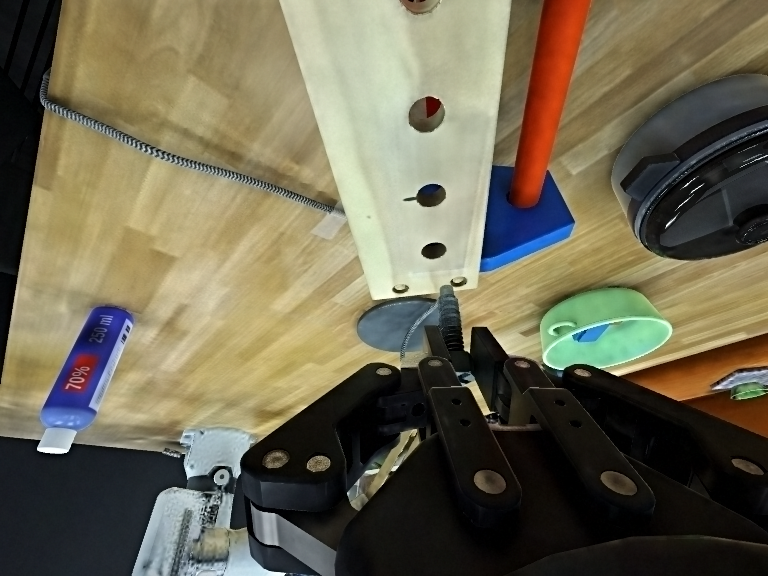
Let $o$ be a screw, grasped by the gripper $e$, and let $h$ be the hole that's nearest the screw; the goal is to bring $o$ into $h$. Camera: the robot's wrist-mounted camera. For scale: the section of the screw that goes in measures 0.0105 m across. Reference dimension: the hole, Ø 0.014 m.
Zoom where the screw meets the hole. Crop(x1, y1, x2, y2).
crop(360, 210, 520, 370)
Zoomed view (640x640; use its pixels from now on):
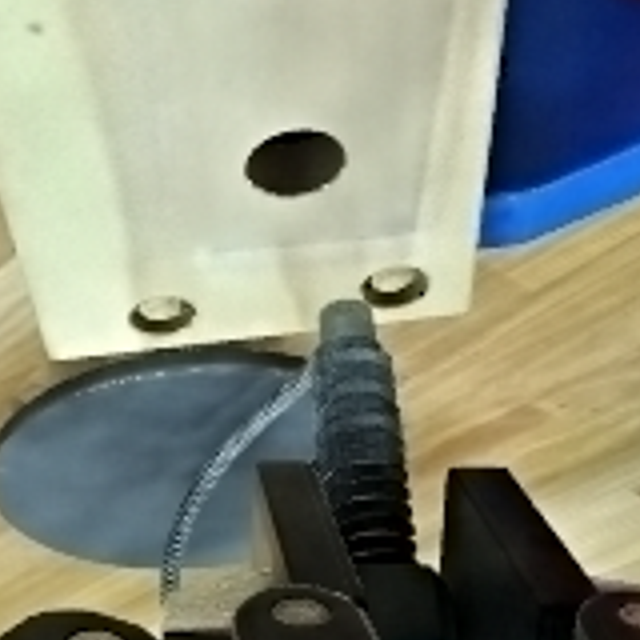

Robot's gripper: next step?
Tilt the screw's rear end 3 deg to the right, pivoting on its leading end. Move the screw 3.3 mm to the left and 6.1 mm toward the viewer. Then slide it straight in.
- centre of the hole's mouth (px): [295, 164]
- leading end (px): [344, 312]
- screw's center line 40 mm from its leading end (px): [374, 584]
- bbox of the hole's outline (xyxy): [246, 131, 345, 196]
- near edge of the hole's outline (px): [289, 132]
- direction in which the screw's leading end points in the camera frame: [0.01, -0.81, 0.58]
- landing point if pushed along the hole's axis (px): [322, 187]
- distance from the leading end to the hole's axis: 6.9 mm
